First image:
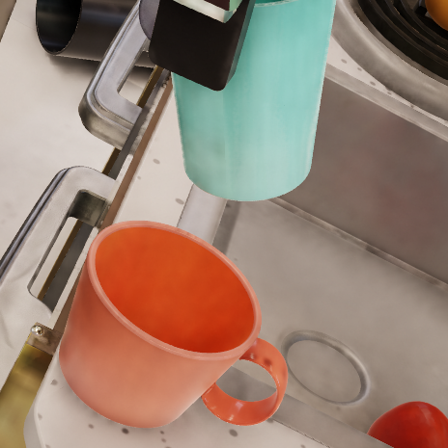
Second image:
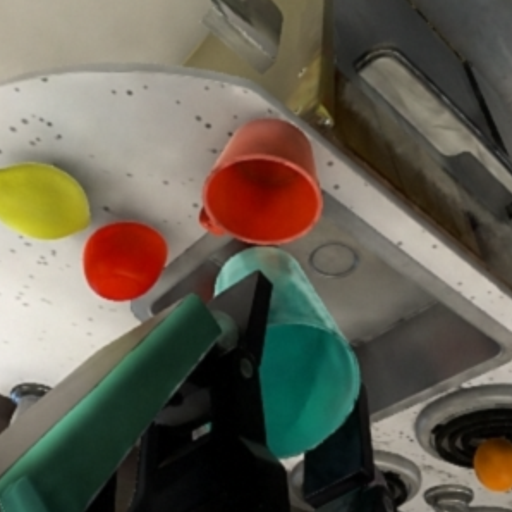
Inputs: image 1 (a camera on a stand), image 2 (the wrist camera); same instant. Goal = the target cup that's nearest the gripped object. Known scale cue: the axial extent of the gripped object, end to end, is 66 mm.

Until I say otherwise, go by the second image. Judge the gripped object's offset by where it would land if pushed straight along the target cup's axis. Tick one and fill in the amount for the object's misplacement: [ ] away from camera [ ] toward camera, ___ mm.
Away from camera, 3.2 mm

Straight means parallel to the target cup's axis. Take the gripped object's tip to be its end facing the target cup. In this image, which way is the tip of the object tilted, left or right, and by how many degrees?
Left, 10 degrees

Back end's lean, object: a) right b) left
a

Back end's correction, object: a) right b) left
b

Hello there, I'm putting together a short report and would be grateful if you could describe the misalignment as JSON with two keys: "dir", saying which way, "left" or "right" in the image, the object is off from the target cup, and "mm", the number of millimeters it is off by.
{"dir": "right", "mm": 4.7}

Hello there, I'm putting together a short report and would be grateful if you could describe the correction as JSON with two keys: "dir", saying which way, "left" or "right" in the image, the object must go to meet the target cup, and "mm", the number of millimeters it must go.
{"dir": "left", "mm": 4.7}

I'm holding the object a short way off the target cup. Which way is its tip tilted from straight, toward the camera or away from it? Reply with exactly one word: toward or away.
away
